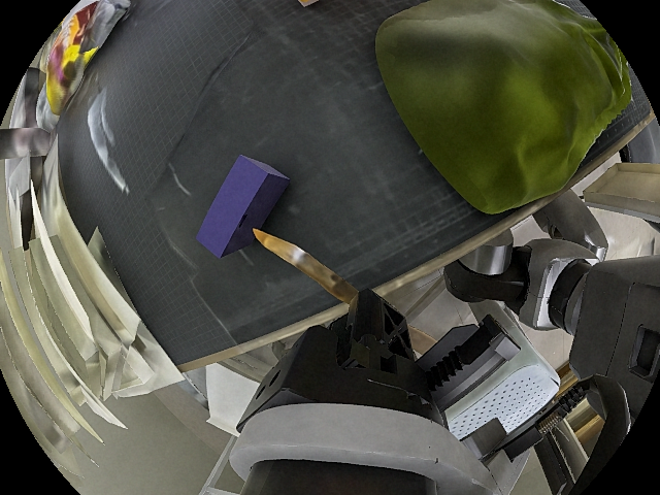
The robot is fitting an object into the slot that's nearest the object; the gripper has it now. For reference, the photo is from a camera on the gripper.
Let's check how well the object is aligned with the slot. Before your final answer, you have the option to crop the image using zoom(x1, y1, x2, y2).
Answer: zoom(200, 170, 310, 280)
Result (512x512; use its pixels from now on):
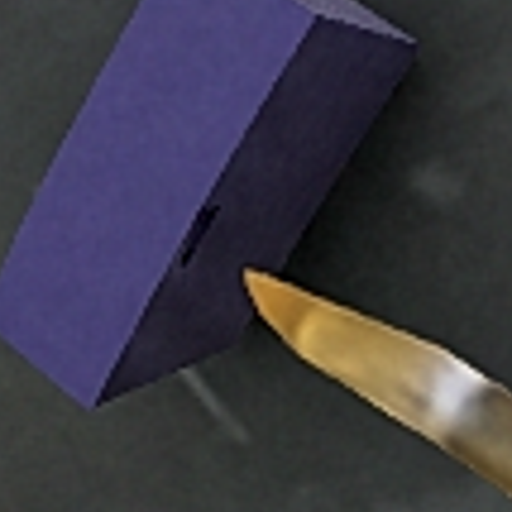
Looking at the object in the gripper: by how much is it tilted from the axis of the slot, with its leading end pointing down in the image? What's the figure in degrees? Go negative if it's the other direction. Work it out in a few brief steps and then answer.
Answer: Leading end at [242, 273]
30 mm back along its center line: [424, 405]
If it were straight, that would be at [423, 406]
The difference has a component of 1.3 px up in the image
At about 7.72 px/mm, that's 1.3 / 7.72 = 0.2 mm
Its back end leans asin(0.2 / 30) = 0° that way
Answer: 0
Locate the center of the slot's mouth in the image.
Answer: [198, 236]
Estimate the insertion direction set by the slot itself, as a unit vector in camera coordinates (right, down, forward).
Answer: [-0.81, -0.58, -0.02]
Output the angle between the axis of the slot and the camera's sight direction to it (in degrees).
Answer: 71°
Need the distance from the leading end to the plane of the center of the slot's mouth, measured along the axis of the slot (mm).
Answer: 8.9 mm
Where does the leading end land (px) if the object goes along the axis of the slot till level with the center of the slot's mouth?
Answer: [193, 235]
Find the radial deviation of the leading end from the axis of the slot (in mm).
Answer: 1.9 mm
